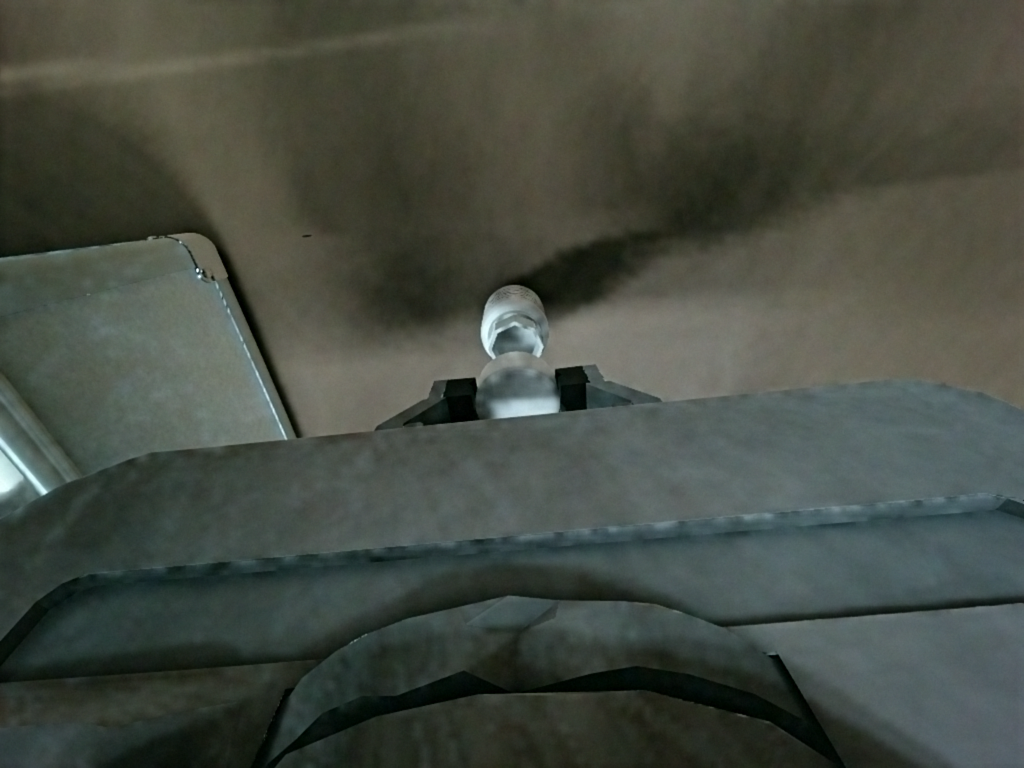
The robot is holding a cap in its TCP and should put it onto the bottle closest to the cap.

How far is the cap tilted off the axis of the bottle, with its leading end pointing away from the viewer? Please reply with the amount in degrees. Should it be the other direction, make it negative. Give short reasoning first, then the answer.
If it were straight, the cap would be seen about 28° from end-on
It's seen about 27° from end-on
Its back end leans 28 - 27 = 1° toward the viewer, so its leading end points away from the viewer
Answer: 1
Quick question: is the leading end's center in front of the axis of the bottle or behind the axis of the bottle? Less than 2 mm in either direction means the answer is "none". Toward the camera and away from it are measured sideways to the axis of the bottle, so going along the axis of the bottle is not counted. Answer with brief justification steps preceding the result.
Leading end at (517, 387), bottle at (515, 348)
Gap along the axis ≈ 29.8 mm
Pushed straight on, it lands at (515, 356)
Its miss has a component of 8.5 px away from the viewer
Scale that way ≈ 2.09 px/mm
Offset = 8.5 / 2.09 = 4.1 mm
Answer: behind
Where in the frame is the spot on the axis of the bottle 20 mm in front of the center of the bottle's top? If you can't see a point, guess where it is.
(516, 367)
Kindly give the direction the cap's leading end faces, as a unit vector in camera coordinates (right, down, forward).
[0.00, -0.44, 0.90]
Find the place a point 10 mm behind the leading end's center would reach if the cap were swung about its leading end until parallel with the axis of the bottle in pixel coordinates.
(517, 400)
